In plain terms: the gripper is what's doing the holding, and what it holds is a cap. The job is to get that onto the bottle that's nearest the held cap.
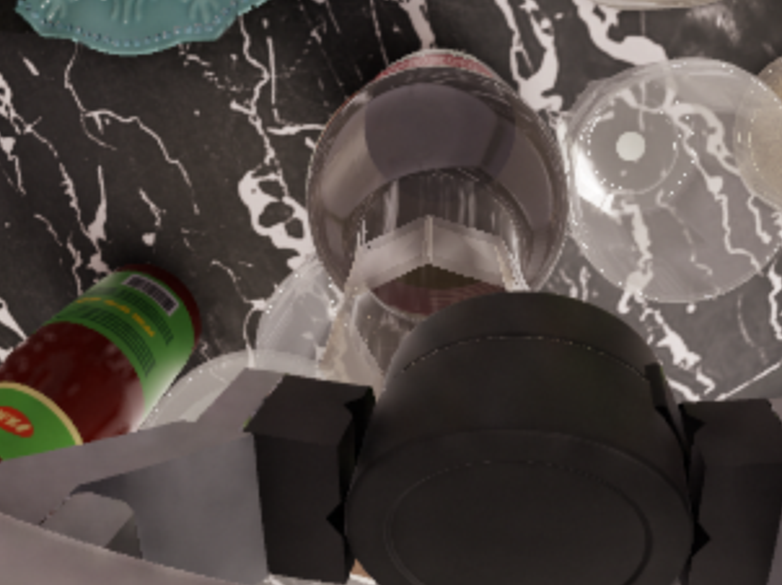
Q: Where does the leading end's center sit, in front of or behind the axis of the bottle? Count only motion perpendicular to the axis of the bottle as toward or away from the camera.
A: Behind

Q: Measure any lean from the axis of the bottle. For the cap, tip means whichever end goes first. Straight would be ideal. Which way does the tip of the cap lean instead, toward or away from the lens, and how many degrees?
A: Toward the lens, 12.3°

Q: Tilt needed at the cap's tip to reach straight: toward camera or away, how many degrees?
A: Away, 12.3°

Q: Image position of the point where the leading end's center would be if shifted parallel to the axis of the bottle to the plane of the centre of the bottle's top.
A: x=520, y=378

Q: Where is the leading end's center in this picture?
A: x=526, y=403

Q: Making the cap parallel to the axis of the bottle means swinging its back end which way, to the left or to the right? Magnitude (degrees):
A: 9.3 degrees right

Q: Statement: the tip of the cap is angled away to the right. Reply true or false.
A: true

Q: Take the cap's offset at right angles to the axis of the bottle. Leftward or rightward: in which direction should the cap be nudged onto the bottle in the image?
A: Leftward

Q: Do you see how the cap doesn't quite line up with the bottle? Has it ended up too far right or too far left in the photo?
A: It's ended up too far right.

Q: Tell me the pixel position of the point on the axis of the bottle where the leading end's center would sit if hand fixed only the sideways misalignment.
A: x=436, y=387

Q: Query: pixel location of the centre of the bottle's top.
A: x=436, y=362

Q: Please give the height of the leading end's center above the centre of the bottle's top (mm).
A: 7.1

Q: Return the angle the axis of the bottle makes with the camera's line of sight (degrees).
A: 24.2

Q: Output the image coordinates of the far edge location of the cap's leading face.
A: x=539, y=496

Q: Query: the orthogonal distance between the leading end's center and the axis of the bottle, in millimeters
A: 10.7
